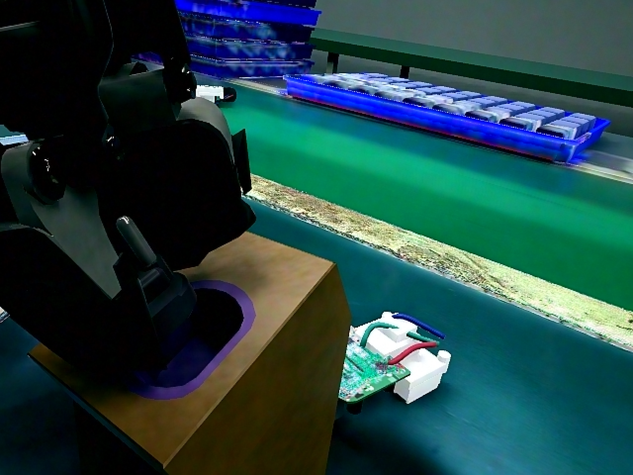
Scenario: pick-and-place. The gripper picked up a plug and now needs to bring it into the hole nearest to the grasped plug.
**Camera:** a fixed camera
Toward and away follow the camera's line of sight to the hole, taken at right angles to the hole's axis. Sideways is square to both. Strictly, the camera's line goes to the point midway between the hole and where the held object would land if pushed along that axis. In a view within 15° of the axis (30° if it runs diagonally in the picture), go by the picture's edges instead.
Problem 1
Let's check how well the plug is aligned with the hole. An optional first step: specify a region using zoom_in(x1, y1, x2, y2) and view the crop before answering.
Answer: zoom_in(20, 215, 280, 475)
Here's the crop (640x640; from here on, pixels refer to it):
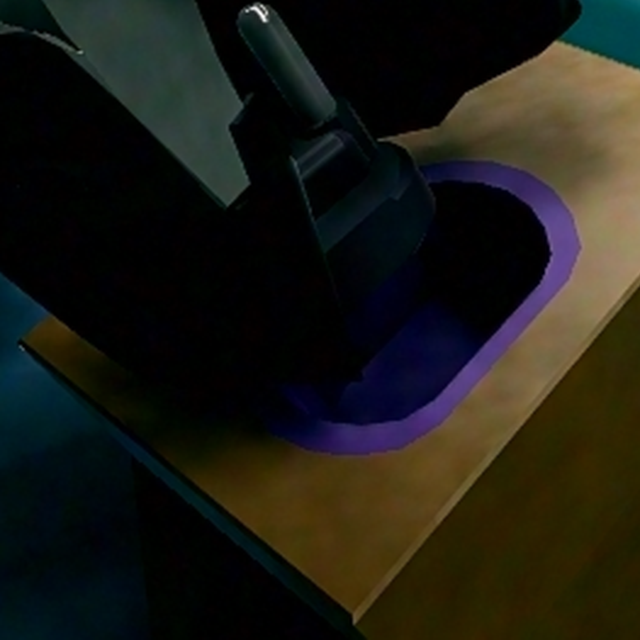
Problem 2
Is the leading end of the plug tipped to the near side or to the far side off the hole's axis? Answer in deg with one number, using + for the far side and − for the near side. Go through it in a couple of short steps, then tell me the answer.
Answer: If it were straight, the plug would be seen about 49° from end-on
It's seen about 62° from end-on
Its back end leans 62 - 49 = 13° to the far side, so its leading end points to the near side
So: -13
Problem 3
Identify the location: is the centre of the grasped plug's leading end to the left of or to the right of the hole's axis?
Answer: left
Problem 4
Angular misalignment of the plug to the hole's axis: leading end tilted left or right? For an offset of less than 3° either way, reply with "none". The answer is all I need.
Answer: none
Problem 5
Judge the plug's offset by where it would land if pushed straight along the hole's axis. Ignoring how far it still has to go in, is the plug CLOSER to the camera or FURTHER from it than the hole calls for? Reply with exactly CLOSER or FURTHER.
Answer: FURTHER
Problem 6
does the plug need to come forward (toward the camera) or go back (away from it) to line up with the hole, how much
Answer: forward, 7.1 mm
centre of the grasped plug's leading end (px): [319, 268]
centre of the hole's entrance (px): [408, 292]
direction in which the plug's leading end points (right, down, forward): [0.36, 0.80, 0.48]
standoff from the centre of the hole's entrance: 3.8 mm
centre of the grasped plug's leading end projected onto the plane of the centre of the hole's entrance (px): [334, 289]
